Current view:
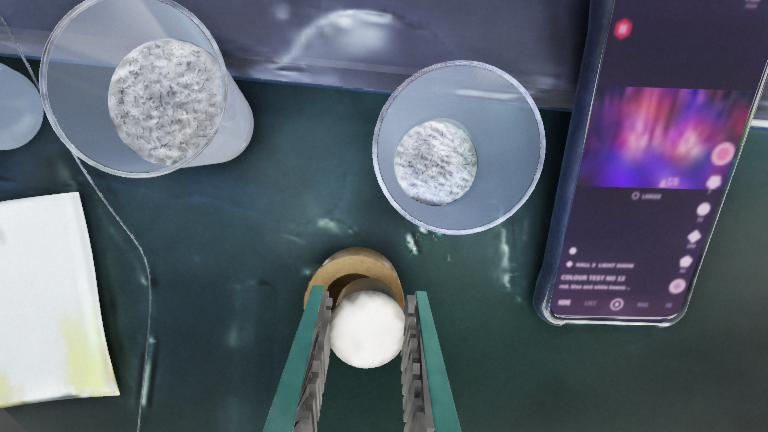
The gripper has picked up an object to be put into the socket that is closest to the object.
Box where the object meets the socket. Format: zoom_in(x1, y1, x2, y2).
zoom_in(310, 200, 470, 360)
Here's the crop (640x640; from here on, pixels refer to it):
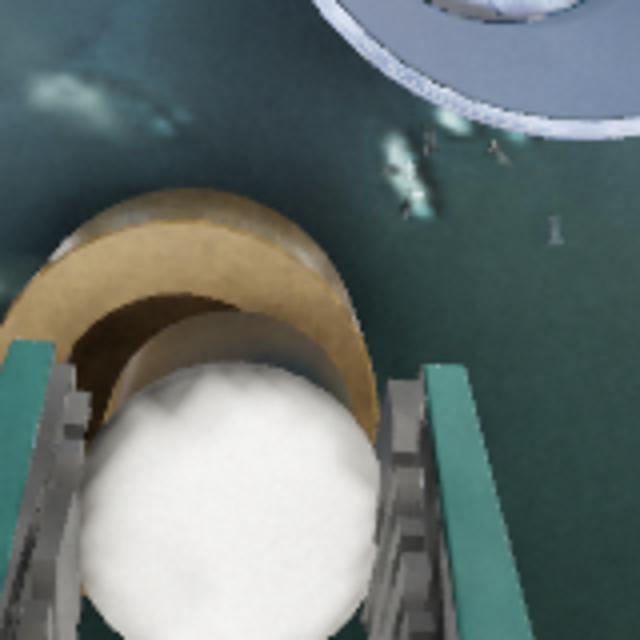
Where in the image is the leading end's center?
[230, 428]
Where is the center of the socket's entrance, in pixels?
[177, 420]
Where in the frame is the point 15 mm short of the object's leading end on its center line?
[230, 490]
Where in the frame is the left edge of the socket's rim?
[48, 406]
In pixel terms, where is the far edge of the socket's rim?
[161, 546]
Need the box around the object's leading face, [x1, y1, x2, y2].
[106, 307, 354, 547]
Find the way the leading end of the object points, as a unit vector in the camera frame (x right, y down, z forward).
[-0.05, -0.09, 0.99]
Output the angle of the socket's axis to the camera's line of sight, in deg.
20
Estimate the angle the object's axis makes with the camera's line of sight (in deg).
23
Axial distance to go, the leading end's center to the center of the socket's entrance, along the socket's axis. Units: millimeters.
3.2 mm
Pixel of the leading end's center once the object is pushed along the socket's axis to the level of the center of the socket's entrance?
[231, 418]
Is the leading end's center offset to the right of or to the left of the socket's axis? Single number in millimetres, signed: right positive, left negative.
6.2
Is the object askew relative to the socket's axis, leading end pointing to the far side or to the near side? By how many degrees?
3° to the near side
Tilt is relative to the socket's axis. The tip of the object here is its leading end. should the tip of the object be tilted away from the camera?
yes
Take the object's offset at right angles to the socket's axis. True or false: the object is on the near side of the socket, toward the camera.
True
